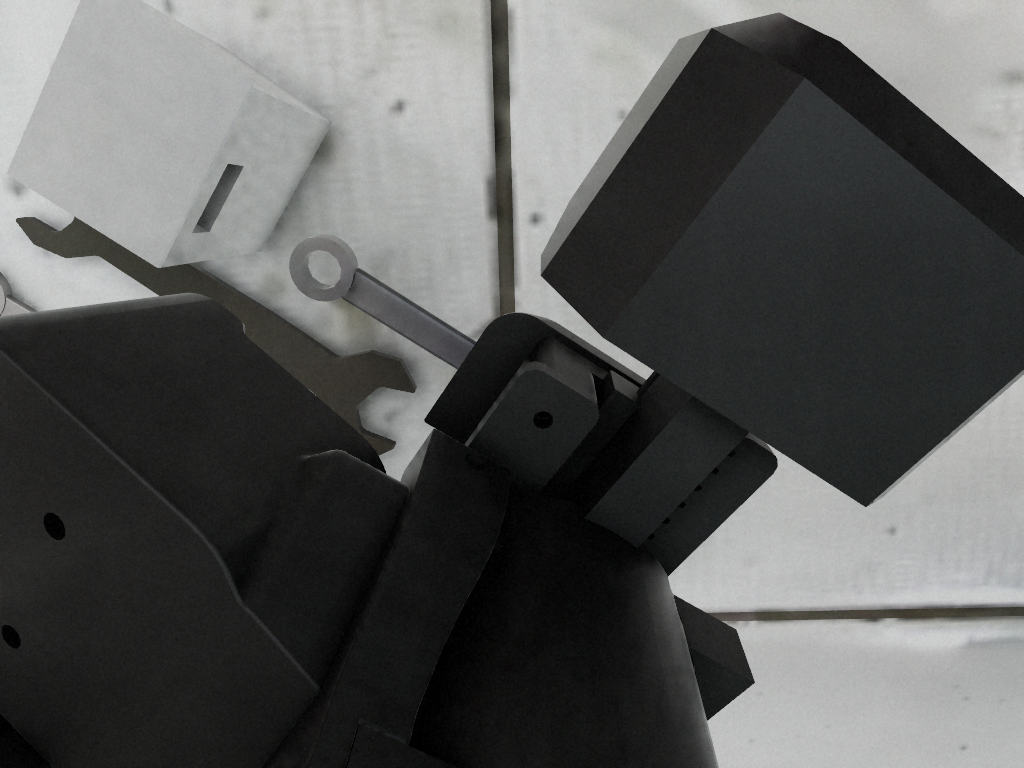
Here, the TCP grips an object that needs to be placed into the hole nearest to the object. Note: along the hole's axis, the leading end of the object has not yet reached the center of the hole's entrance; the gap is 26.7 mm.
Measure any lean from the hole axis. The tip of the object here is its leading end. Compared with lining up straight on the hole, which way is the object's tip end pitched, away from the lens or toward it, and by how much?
Toward the lens, 3°
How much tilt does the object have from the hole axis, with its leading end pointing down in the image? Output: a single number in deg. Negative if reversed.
2
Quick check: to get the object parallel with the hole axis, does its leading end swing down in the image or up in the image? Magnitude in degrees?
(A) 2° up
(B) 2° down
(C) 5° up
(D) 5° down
A
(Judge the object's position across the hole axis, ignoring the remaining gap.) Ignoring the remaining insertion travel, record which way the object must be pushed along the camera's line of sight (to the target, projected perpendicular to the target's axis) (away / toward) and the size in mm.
Away, 7 mm
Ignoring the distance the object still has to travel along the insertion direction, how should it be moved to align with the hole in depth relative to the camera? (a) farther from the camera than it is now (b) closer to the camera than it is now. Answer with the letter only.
a
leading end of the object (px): (295, 250)
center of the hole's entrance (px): (218, 199)
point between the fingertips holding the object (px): (528, 392)
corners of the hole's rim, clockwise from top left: (228, 163), (244, 166), (209, 232), (191, 233)
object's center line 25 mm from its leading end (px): (375, 298)
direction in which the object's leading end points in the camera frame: [-0.84, -0.51, -0.20]
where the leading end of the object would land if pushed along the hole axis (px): (208, 193)
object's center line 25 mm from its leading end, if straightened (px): (373, 301)
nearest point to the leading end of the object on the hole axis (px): (301, 253)
